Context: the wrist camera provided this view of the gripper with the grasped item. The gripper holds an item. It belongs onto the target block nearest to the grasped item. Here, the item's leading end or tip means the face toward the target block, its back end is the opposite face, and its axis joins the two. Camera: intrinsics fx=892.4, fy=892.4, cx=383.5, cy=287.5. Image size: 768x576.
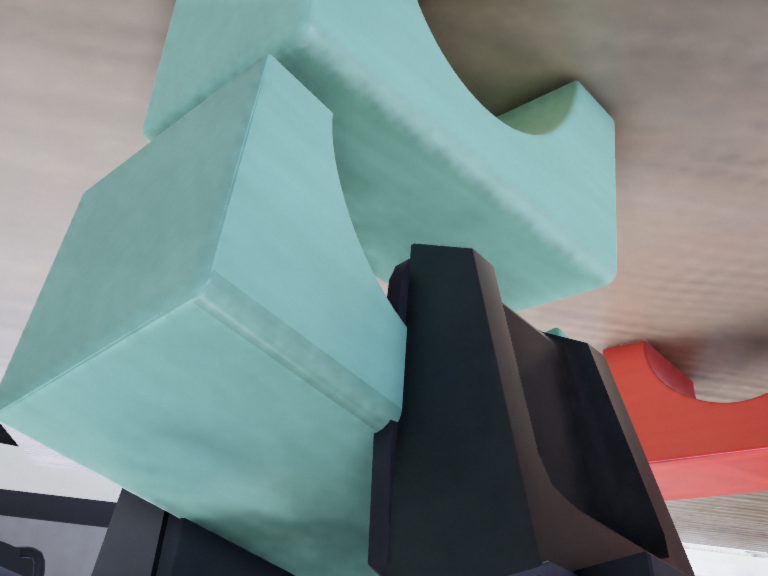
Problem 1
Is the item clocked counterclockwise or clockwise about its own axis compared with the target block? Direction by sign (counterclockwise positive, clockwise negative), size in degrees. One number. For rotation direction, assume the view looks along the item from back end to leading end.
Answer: 0
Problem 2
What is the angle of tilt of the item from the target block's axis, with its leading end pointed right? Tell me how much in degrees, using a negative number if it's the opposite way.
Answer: 0
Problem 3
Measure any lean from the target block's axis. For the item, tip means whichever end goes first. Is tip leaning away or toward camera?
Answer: away
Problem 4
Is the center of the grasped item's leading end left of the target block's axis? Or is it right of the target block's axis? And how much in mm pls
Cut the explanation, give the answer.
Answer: left, 3 mm
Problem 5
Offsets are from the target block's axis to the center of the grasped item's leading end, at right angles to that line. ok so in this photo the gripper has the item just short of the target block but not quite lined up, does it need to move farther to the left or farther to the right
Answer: farther to the right
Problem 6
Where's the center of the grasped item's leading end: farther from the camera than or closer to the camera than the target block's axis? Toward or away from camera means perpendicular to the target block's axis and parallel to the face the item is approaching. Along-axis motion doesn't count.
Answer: closer
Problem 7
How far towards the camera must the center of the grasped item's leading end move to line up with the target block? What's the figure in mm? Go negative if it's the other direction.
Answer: -2
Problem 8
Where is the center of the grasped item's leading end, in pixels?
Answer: (364, 287)
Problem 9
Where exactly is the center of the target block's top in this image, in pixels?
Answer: (399, 220)
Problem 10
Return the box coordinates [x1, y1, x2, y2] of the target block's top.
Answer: [134, 33, 620, 332]
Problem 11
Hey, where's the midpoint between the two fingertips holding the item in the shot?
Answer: (367, 344)
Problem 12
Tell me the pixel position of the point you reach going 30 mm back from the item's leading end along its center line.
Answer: (337, 513)
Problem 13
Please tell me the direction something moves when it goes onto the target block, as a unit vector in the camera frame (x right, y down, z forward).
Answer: [0.09, -0.88, 0.47]
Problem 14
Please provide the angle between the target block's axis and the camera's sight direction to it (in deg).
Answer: 58 degrees
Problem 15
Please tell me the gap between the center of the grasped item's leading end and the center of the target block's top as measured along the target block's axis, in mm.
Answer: 11 mm
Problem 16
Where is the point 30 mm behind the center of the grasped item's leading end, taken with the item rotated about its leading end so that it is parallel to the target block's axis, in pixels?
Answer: (335, 539)
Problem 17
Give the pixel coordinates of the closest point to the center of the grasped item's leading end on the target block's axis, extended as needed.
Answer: (391, 299)
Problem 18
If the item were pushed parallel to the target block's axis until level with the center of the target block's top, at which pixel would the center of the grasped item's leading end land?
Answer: (373, 207)
